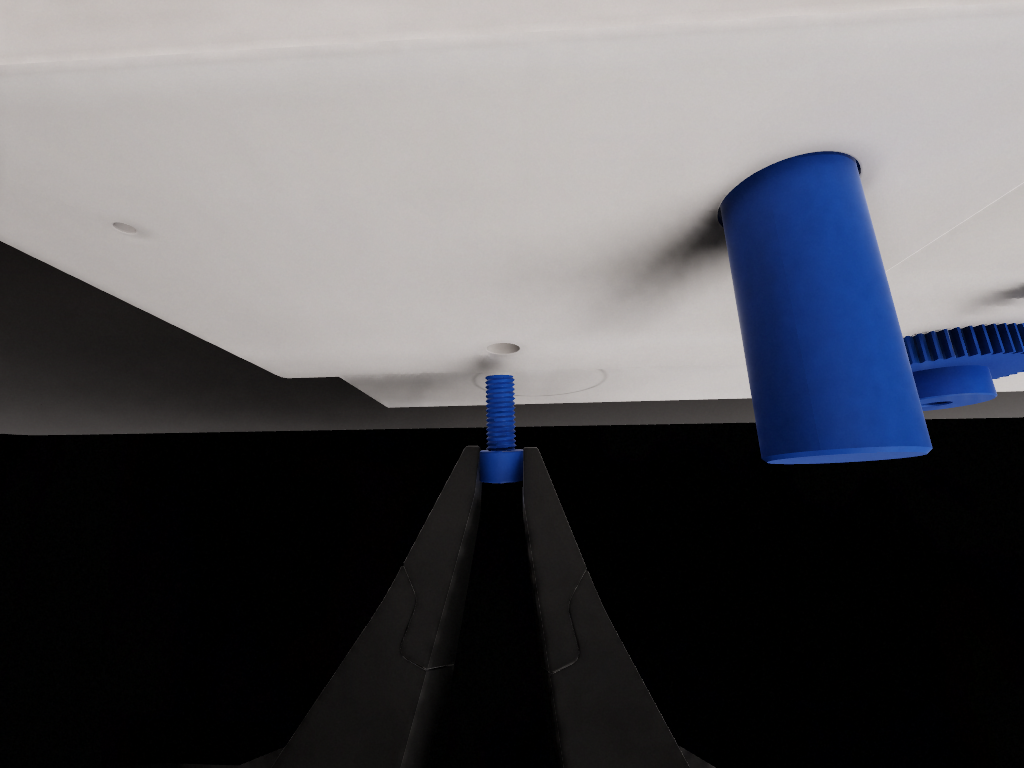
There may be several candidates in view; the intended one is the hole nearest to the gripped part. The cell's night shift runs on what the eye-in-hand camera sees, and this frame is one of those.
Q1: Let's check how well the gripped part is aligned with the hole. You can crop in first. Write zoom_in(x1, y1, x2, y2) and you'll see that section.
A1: zoom_in(440, 290, 620, 470)
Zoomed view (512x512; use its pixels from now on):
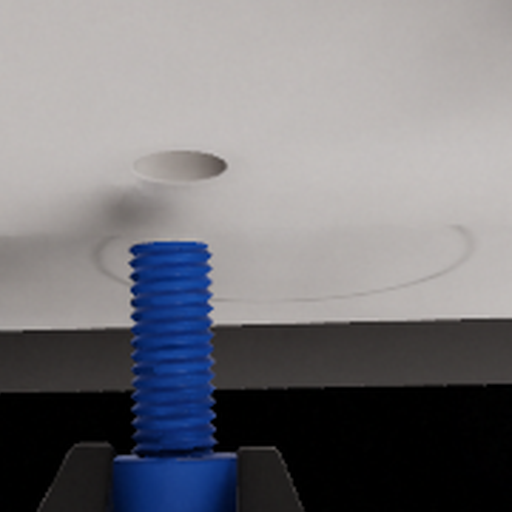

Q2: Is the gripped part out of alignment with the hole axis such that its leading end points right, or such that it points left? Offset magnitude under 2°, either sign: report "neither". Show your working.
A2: Leading end at [170, 246]
20 mm back along its center line: [174, 453]
If it were straight, that would be at [172, 452]
The difference has a component of 2.0 px right
At about 10.57 px/mm, that's 2.0 / 10.57 = 0.2 mm
Its back end leans asin(0.2 / 20) = 1° that way, so its leading end points left
Answer: neither

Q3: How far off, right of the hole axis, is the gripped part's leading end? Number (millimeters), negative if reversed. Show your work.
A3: Leading end at [170, 246], hole at [179, 168]
Gap along the axis ≈ 7.0 mm
Pushed straight in, it lands at [169, 178]
Its miss has a component of 9.7 px left
Scale that way ≈ 10.21 px/mm
Offset = 9.7 / 10.21 = 1.0 mm
Answer: -1.0

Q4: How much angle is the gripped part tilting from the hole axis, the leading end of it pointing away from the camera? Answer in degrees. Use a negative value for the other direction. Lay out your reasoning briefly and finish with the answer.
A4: If it were straight, the gripped part would be seen about 74° from end-on
It's seen about 83° from end-on
Its back end leans 83 - 74 = 9° farther from the camera, so its leading end points closer to the camera
Answer: -9

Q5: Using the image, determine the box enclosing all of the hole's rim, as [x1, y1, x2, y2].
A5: [132, 152, 226, 183]

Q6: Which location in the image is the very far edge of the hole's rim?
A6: [179, 183]

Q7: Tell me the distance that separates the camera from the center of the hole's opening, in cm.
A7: 11.9 cm
